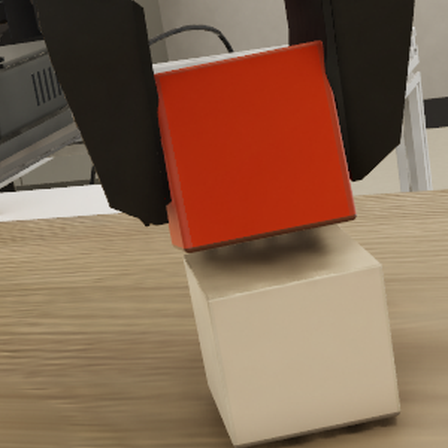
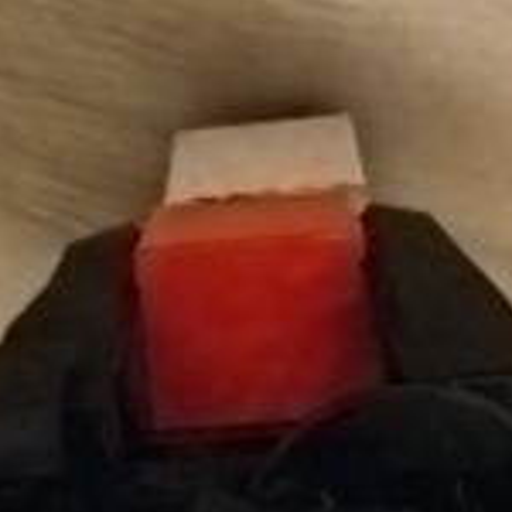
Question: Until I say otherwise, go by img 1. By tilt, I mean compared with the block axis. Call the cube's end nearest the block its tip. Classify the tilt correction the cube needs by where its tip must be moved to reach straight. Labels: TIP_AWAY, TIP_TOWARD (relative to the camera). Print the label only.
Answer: TIP_AWAY
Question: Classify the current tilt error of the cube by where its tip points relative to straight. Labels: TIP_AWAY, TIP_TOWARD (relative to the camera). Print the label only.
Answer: TIP_TOWARD
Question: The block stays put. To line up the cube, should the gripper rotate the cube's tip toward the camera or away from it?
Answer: Rotate the tip 14° away from the camera.
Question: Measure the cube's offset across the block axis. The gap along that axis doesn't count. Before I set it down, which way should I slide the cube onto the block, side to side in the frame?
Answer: Right
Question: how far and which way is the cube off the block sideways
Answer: 2.2 mm left
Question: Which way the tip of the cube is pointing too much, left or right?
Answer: It points too much to the right.
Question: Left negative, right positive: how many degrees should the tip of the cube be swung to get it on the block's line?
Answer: -2°
